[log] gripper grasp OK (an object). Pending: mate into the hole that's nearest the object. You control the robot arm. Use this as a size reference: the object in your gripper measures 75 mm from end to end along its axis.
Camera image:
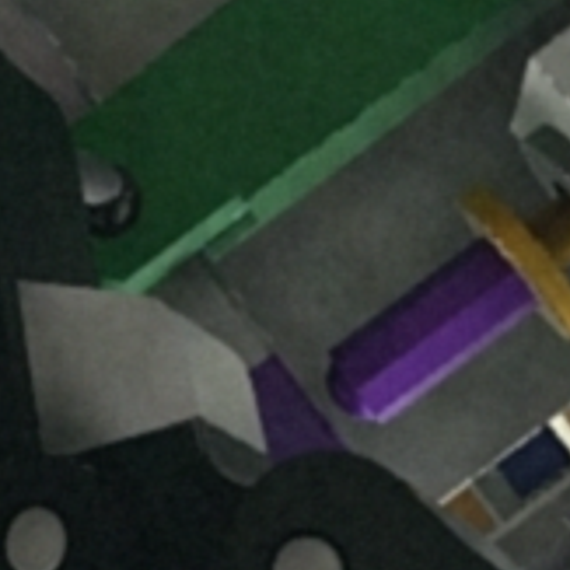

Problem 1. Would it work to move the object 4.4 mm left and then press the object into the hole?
No. Swing the object's back end 8.5 degrees right, pivoting on its leading end. Then make that move, and slide it straight in.
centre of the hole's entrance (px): [105, 200]
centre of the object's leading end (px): [111, 183]
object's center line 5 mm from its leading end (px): [97, 179]
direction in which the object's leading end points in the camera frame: [0.38, 0.20, 0.90]
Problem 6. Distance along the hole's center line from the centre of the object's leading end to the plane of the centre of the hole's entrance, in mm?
Unclear from nearly end-on: probably 4 to 26 mm. A look from the side would help.
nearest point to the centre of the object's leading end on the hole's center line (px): [77, 185]
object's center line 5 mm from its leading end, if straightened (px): [103, 178]
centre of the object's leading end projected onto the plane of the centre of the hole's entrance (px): [136, 199]
